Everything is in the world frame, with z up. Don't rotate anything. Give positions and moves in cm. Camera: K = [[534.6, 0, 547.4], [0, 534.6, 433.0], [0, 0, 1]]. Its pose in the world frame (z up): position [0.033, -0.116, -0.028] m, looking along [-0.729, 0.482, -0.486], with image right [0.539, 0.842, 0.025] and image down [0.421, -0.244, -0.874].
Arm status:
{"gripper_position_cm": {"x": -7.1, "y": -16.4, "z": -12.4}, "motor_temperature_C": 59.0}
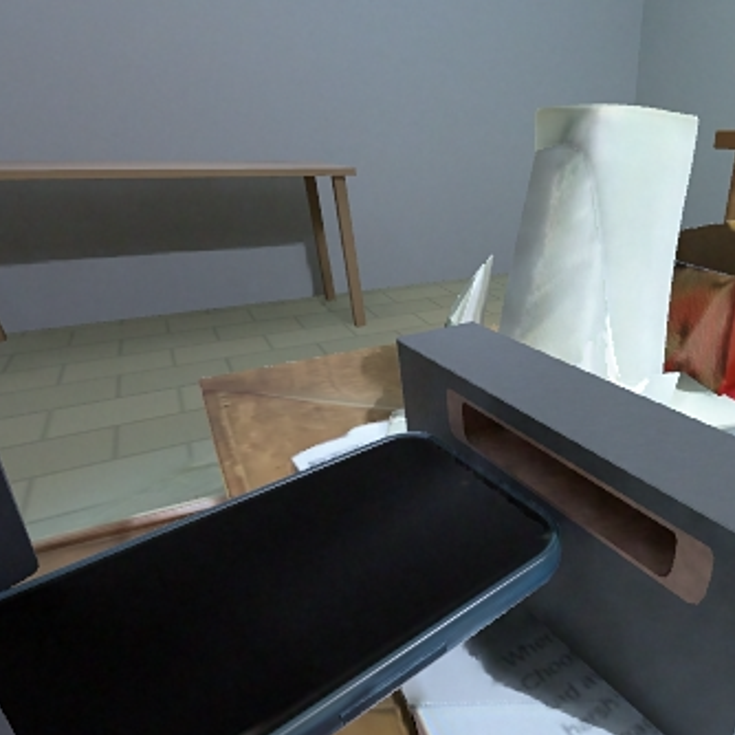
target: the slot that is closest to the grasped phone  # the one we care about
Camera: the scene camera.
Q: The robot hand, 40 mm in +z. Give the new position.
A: {"x": -7.1, "y": -16.4, "z": -8.4}
